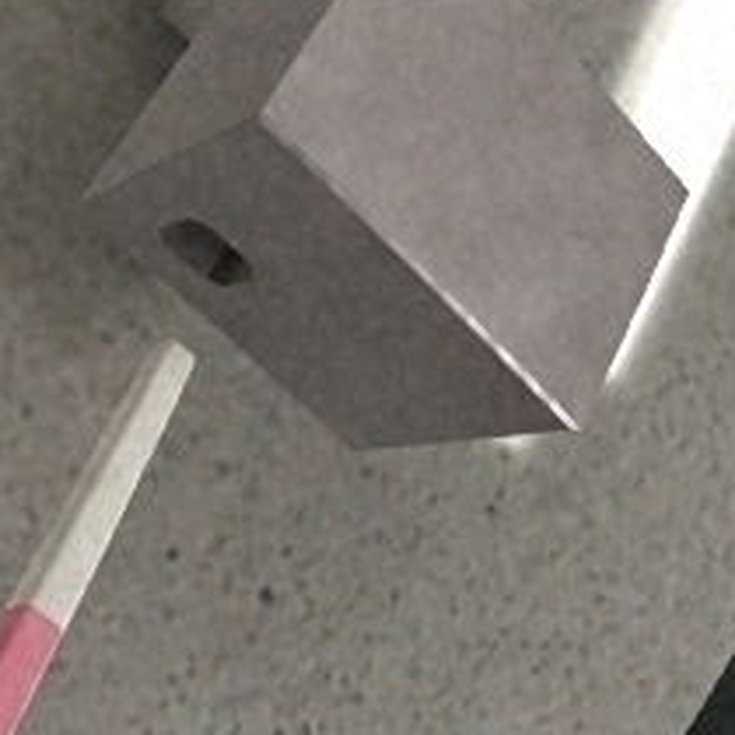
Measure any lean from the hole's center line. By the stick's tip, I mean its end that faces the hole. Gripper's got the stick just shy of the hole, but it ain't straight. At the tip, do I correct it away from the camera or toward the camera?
Toward
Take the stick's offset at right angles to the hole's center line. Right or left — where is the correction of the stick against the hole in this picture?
Left
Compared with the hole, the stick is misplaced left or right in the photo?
Right
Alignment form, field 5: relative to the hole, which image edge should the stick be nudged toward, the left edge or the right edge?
Left edge
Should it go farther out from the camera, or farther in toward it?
Farther in toward the camera, 3.5 mm.
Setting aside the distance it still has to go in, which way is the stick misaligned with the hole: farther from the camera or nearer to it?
Farther
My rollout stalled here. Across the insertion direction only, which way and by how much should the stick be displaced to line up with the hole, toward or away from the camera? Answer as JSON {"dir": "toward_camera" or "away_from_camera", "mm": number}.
{"dir": "toward_camera", "mm": 3.5}
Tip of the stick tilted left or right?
Left
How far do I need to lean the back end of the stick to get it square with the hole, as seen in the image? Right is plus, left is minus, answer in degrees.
-4°
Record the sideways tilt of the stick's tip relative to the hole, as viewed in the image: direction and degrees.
Left, 4°
